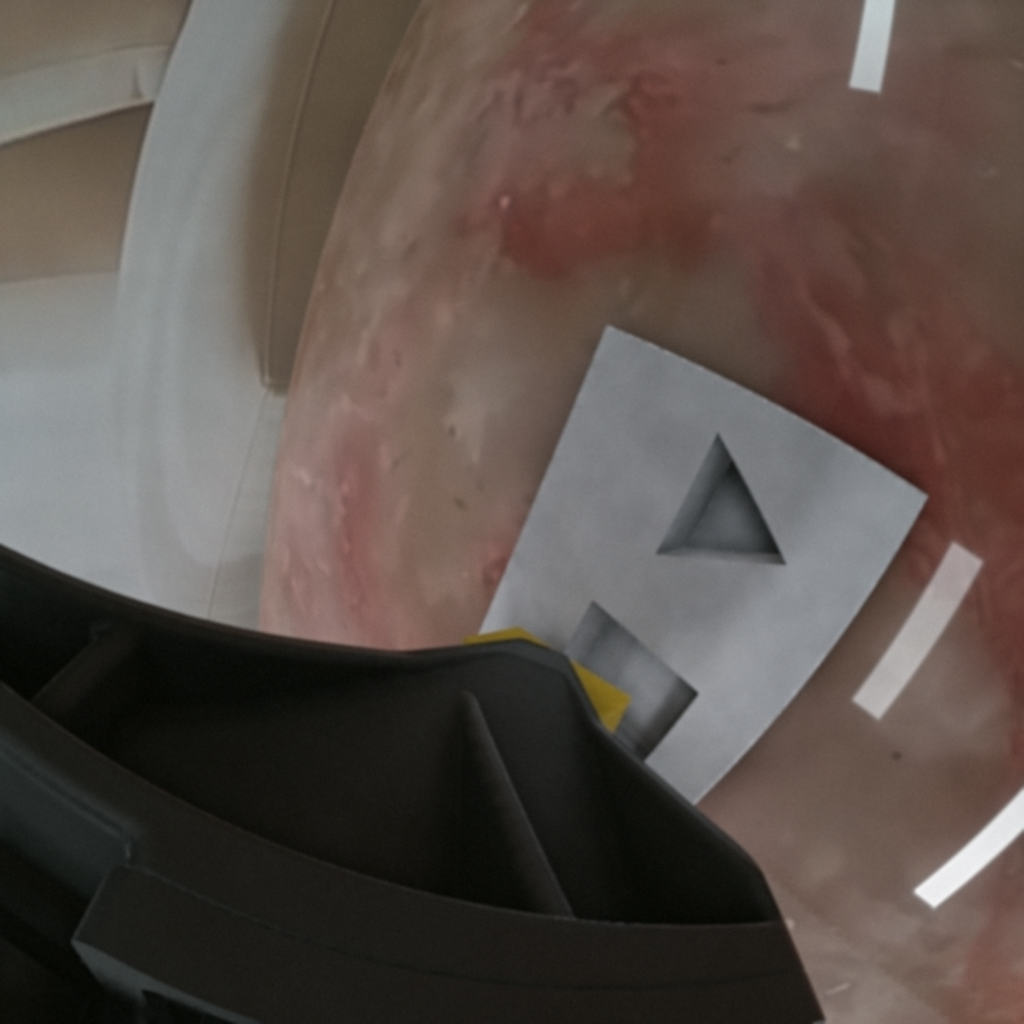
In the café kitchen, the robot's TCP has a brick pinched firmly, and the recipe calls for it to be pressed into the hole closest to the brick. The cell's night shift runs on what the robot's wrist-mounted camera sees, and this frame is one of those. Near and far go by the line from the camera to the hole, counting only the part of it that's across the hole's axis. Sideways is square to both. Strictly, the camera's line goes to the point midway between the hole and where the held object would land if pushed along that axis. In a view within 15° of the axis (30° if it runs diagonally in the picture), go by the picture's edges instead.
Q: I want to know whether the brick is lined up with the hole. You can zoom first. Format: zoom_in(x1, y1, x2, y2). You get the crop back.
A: zoom_in(440, 540, 810, 910)
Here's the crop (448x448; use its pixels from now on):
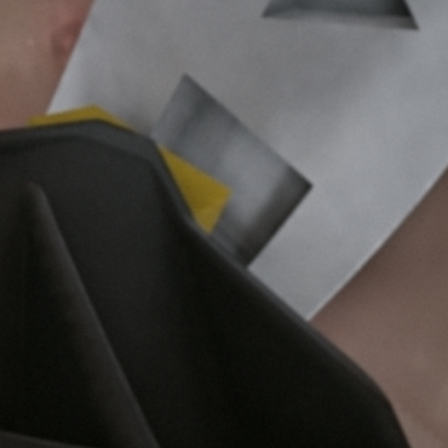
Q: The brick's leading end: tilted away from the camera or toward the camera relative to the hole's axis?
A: Away
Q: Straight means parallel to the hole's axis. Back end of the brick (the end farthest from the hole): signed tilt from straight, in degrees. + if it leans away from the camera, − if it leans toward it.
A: -11°
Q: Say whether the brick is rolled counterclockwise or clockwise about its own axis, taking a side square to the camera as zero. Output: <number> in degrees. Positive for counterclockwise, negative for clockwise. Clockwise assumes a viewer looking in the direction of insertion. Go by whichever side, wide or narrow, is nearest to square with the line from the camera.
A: +33
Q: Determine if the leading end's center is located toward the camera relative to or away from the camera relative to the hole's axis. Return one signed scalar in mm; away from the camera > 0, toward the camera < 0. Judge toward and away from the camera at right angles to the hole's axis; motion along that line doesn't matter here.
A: +8.8
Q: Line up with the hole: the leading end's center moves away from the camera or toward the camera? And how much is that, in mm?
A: Toward, 8.8 mm
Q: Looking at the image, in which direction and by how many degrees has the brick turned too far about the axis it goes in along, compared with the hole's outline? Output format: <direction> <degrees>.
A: counterclockwise 10
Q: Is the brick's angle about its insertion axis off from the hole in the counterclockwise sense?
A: Yes.
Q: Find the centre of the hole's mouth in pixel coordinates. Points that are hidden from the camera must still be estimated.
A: [206, 188]
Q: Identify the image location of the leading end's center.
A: [128, 214]
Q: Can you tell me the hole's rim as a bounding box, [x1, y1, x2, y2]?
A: [120, 71, 314, 294]
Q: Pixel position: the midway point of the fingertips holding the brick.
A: [76, 202]
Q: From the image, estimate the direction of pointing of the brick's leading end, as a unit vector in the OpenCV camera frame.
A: [0.59, 0.06, 0.80]
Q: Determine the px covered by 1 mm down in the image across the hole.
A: 5.0
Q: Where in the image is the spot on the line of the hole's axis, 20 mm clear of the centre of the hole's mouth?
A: [139, 222]
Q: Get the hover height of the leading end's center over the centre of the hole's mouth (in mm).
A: 13.4 mm
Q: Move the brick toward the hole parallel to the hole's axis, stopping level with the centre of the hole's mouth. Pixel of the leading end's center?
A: [172, 193]
